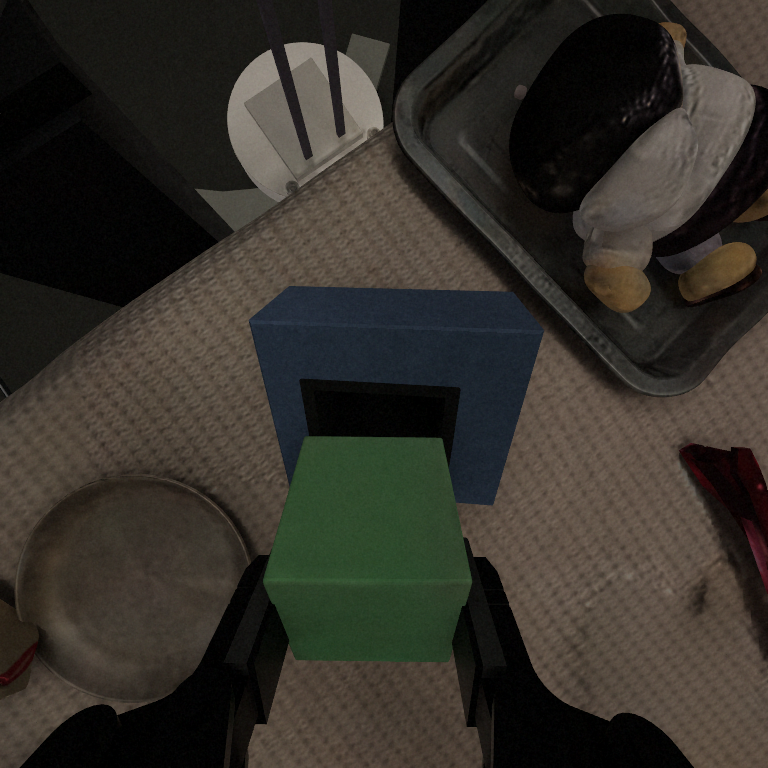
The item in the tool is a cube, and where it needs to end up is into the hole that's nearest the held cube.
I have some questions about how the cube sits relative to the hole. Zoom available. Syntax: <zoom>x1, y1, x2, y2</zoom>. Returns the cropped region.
<zoom>120, 250, 490, 620</zoom>
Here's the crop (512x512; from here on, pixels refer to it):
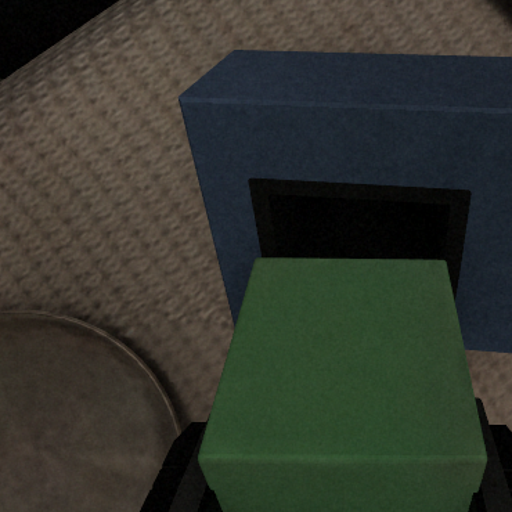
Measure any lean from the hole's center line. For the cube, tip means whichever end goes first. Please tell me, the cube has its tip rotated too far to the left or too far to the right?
Too far to the left.
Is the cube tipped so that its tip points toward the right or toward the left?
Its tip points toward the left.
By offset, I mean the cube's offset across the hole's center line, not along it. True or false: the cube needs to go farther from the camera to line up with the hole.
False
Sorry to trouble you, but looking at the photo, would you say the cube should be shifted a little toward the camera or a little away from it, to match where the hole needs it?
toward
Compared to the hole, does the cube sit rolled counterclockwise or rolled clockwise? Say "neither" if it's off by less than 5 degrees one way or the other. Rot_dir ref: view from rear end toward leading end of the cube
neither
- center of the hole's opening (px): x=359, y=266
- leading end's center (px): x=353, y=321
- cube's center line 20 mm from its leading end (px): x=350, y=384
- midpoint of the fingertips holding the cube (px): x=349, y=441
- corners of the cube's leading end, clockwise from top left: x=254, y=256, x=448, y=257, x=433, y=374, x=277, y=372
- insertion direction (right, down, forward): [0.09, -0.54, 0.83]
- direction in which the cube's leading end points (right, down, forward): [0.02, -0.55, 0.84]
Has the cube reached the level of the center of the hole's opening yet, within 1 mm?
no
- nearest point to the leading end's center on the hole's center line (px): x=353, y=304
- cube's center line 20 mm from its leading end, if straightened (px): x=344, y=384
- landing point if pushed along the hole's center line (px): x=358, y=283
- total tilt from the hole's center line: 4 degrees
